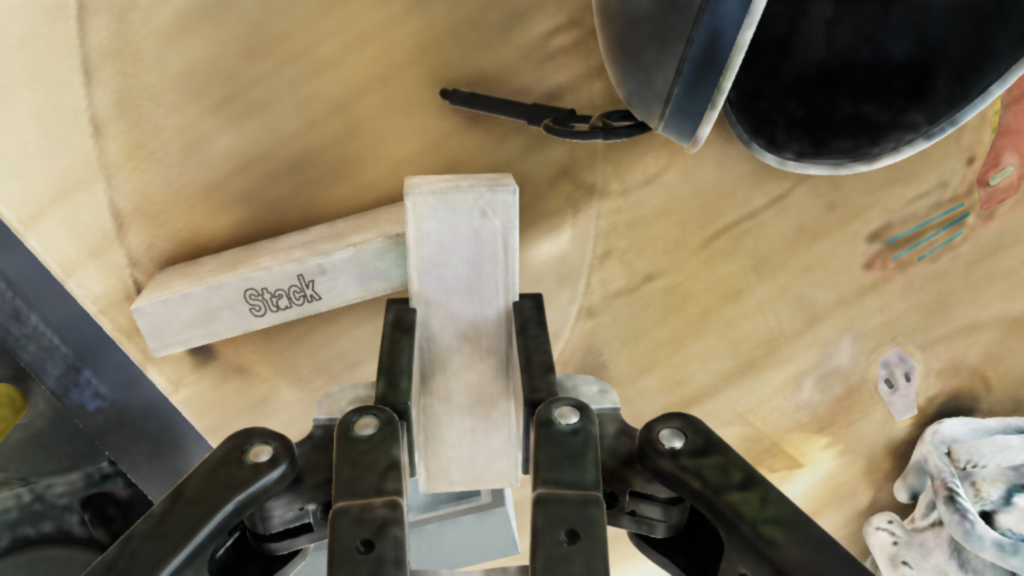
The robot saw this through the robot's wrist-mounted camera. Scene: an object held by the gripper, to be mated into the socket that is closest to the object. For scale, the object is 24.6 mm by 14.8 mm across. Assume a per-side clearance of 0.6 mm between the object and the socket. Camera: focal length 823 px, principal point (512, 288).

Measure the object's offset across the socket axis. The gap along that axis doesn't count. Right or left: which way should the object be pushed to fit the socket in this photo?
It should be pushed to the left.
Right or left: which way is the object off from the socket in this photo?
It's off to the right.
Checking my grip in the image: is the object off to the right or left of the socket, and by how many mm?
Right, 10 mm
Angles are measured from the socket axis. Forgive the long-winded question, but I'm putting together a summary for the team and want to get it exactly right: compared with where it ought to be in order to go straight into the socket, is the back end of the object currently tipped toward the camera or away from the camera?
Away
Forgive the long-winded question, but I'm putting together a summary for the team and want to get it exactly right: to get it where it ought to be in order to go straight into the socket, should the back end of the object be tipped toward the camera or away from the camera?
Toward
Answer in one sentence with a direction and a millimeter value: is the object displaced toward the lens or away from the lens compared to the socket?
It is displaced 15 mm toward the lens.
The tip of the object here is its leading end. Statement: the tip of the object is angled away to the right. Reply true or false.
false
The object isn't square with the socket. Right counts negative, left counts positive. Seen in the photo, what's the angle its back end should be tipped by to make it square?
13.4°
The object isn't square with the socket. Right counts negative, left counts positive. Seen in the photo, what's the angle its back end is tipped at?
-13.4°
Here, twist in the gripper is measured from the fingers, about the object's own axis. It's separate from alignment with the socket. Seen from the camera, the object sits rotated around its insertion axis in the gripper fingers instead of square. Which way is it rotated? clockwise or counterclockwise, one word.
counterclockwise
